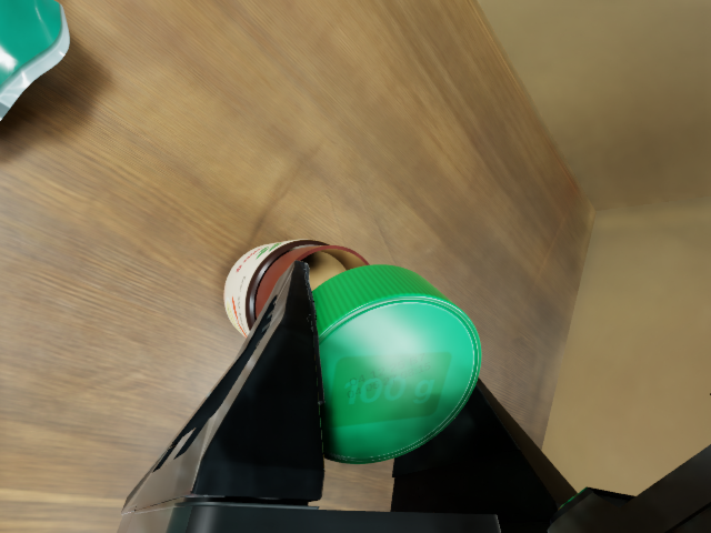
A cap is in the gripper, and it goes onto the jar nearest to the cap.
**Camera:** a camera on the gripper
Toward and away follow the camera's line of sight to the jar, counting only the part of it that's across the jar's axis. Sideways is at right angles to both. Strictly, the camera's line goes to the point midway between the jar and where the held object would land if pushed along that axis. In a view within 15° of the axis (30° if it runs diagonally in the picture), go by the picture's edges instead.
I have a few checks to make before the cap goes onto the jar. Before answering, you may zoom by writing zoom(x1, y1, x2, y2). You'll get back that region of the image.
zoom(220, 200, 500, 480)
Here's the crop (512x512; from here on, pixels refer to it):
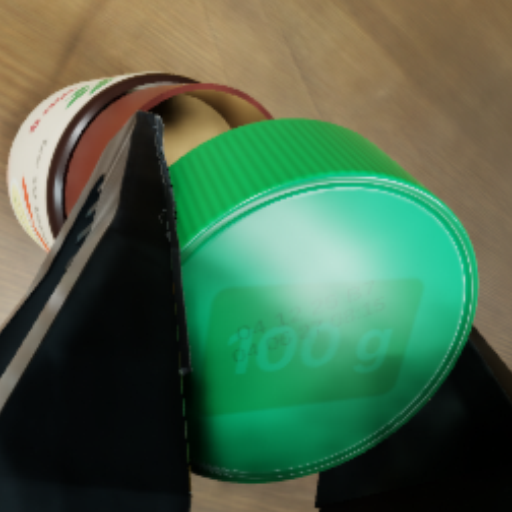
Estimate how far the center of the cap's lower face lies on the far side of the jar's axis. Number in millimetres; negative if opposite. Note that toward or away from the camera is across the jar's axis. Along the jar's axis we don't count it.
4
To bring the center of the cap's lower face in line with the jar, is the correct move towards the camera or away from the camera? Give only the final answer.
Towards
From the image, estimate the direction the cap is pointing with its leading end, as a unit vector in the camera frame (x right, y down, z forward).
[-0.28, -0.35, 0.90]
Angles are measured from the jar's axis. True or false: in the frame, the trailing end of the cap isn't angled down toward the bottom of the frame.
False
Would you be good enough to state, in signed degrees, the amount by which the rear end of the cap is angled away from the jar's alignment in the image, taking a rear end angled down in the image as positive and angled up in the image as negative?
+24°
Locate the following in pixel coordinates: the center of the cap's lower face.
(272, 265)
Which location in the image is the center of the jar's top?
(207, 198)
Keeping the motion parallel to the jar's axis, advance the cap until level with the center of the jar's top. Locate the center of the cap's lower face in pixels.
(208, 240)
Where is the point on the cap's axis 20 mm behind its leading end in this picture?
(307, 328)
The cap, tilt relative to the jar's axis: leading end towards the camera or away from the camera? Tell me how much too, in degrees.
Away, 9°
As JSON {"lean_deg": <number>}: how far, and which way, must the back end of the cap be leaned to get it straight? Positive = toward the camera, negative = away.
{"lean_deg": -9}
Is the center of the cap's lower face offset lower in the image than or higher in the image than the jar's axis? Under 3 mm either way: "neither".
Lower
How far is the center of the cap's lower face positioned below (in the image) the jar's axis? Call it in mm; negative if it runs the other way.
10
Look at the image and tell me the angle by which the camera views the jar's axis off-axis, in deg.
32°
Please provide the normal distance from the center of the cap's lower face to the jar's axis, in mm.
11 mm
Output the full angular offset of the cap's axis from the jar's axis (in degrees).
26°
